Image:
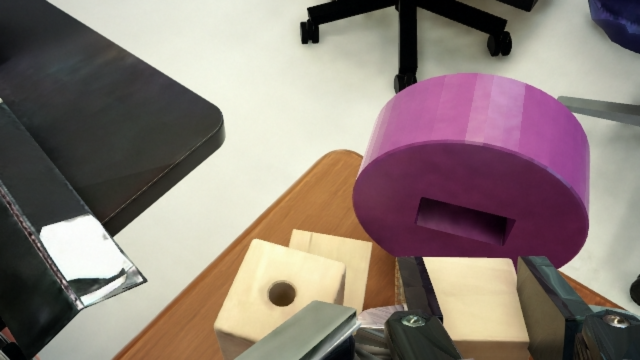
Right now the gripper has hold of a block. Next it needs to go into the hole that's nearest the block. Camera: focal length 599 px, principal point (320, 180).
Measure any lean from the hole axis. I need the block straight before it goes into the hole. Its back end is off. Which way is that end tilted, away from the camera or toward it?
Toward the camera.
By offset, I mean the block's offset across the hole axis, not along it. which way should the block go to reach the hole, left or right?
left
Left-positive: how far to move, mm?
1 mm
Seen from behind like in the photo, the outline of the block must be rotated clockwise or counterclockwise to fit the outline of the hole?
clockwise
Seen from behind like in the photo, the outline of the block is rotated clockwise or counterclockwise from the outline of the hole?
counterclockwise
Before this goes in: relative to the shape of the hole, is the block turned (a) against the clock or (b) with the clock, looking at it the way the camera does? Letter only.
a
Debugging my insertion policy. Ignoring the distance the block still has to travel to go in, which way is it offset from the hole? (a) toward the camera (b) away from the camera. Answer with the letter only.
a
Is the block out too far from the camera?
No
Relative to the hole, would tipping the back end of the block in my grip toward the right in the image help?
No
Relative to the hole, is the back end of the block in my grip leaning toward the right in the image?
Yes
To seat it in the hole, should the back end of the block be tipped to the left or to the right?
left
